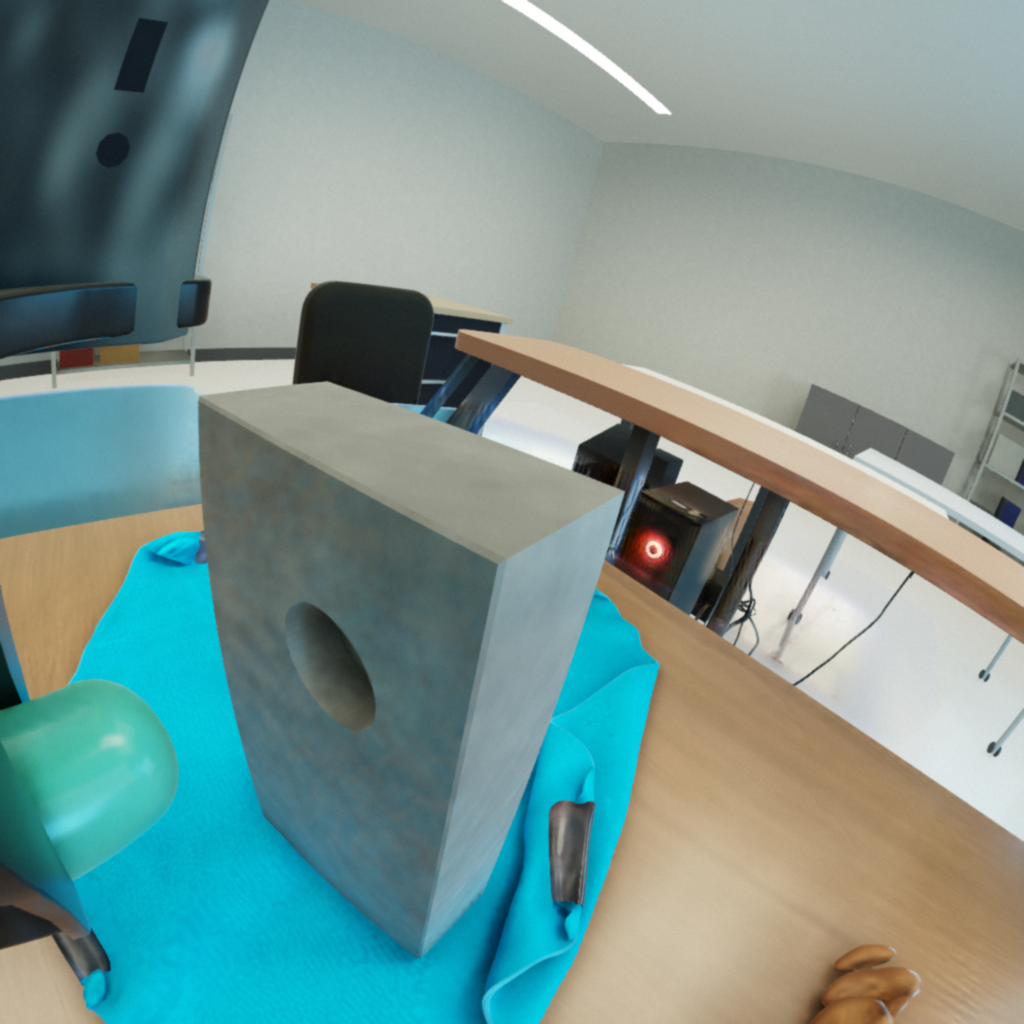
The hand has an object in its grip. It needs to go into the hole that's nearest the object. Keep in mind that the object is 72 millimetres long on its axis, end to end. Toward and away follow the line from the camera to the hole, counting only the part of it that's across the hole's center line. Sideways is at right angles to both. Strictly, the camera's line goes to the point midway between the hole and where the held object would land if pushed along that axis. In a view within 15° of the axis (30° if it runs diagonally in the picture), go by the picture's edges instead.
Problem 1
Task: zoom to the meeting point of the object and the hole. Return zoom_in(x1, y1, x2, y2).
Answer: zoom_in(0, 430, 540, 970)
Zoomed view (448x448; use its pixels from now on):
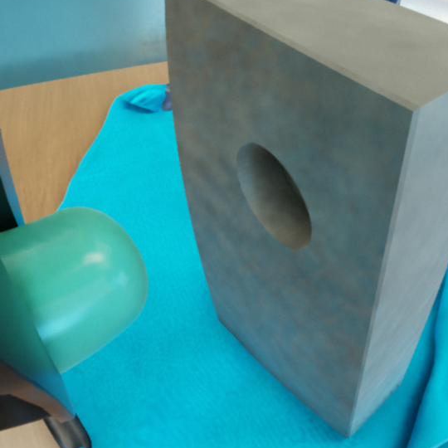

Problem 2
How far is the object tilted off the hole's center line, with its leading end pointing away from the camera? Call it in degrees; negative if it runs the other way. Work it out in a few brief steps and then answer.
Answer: If it were straight, the object would be seen about 83° from end-on
It's seen about 88° from end-on
Its back end leans 88 - 83 = 5° away from the camera, so its leading end points towards the camera
So: -5

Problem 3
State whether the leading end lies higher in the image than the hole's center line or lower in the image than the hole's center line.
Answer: Higher

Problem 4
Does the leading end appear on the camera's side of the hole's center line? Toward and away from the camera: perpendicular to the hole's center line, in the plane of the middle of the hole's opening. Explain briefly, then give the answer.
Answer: Leading end at x=141, y=257, hole at x=270, y=198
Gap along the axis ≈ 28.3 mm
Pushed straight in, it lands at x=263, y=193
Its miss has a component of 3.9 px away from the camera
Scale that way ≈ 2.13 px/mm
Offset = 3.9 / 2.13 = 1.8 mm
So: No

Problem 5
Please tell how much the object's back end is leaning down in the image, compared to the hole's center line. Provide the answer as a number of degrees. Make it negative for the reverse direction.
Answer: -8

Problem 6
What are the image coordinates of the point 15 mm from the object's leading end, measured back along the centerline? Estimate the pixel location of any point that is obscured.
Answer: x=66, y=280

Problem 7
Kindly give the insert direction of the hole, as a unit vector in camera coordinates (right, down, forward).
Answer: [0.55, -0.24, 0.80]

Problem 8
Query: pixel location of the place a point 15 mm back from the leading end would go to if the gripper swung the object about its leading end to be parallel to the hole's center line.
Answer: x=70, y=292
